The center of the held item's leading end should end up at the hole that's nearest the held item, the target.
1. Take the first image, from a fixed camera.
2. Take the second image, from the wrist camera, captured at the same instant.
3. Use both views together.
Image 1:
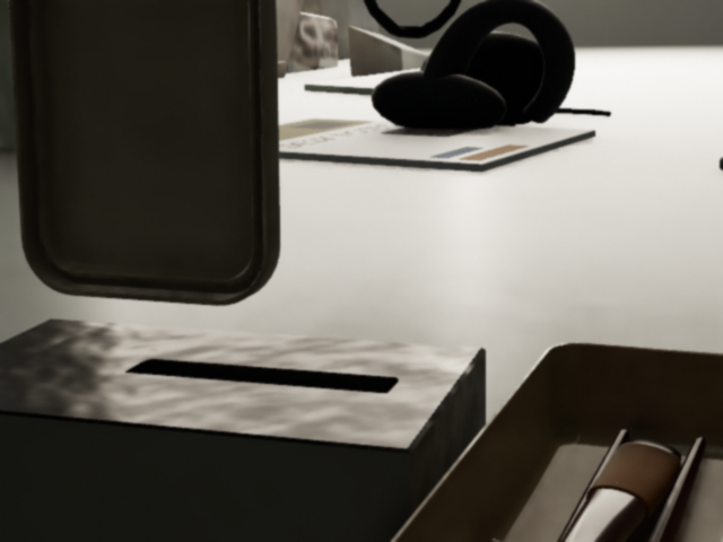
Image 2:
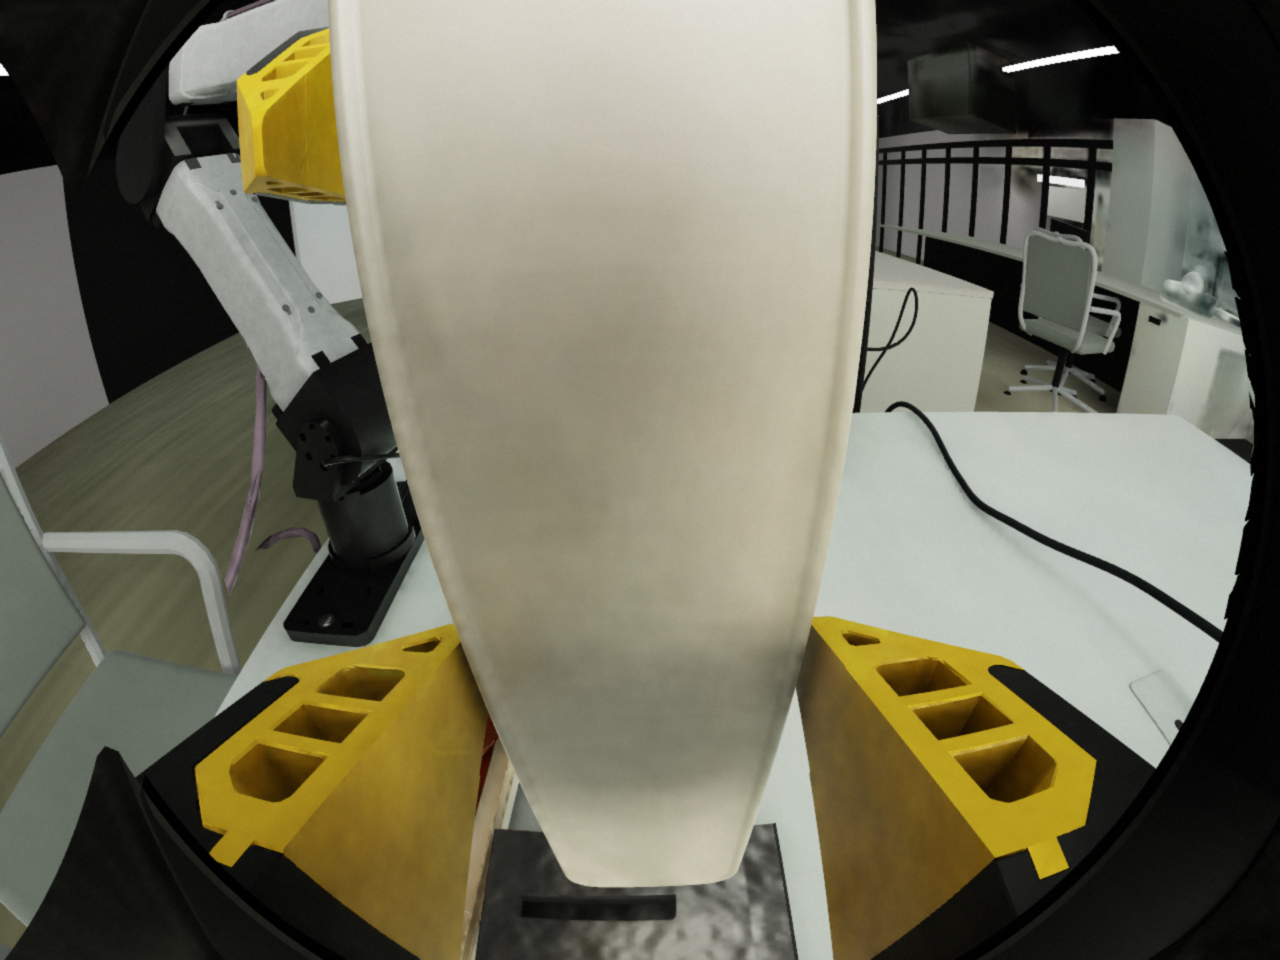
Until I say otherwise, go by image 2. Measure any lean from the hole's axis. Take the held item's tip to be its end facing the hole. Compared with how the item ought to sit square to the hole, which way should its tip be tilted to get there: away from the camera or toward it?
Toward it
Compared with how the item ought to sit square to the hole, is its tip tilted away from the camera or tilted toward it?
Away from the camera
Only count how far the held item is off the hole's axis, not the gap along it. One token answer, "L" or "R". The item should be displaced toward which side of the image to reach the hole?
L
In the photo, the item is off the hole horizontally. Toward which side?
The right side
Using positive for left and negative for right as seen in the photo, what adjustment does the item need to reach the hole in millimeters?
+21.1 mm
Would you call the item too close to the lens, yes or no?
No
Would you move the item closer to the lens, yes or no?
Yes
